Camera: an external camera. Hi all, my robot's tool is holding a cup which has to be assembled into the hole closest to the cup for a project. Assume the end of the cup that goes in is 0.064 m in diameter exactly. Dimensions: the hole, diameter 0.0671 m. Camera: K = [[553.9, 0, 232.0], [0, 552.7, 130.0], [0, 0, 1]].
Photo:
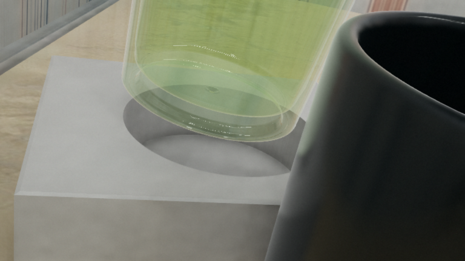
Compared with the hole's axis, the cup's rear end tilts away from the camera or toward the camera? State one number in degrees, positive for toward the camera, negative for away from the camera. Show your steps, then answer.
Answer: Leading end at (210,97)
20 mm back along its center line: (226,43)
If it were straight, that would be at (219,42)
The difference has a component of 0.3 px away from the camera
At about 0.92 px/mm, that's 0.3 / 0.92 = 0.3 mm
Its rear end leans asin(0.3 / 20) = 1° that way, so its leading end points toward the camera
=> -1
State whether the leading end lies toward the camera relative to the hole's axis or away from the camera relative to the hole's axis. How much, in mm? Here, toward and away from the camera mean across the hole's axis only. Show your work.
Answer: Leading end at (210,97), hole at (222,124)
Gap along the axis ≈ 7.2 mm
Pushed straight in, it lands at (206,116)
Its miss has a component of 4.4 px away from the camera
Scale that way ≈ 1.23 px/mm
Offset = 4.4 / 1.23 = 3.6 mm
=> Away, 3.6 mm
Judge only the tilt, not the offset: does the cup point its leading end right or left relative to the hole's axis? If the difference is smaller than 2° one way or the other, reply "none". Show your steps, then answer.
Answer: Leading end at (210,97)
20 mm back along its center line: (226,43)
If it were straight, that would be at (219,42)
The difference has a component of 6.7 px right
At about 3.07 px/mm, that's 6.7 / 3.07 = 2.2 mm
Its rear end leans asin(2.2 / 20) = 6° that way, so its leading end points left
=> Left
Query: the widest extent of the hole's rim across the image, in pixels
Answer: 198 px
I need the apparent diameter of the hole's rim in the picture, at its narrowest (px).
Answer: 86 px
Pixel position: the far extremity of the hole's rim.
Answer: (227,88)
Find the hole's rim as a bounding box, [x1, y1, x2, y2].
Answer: [122, 84, 318, 176]
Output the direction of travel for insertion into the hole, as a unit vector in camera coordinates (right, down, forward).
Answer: [-0.18, 0.88, 0.44]
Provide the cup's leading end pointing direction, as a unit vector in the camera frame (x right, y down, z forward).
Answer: [-0.28, 0.87, 0.41]
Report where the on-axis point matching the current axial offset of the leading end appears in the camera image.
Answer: (226,105)
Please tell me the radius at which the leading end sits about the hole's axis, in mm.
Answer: 6.8 mm
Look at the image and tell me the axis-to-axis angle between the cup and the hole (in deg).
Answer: 6°
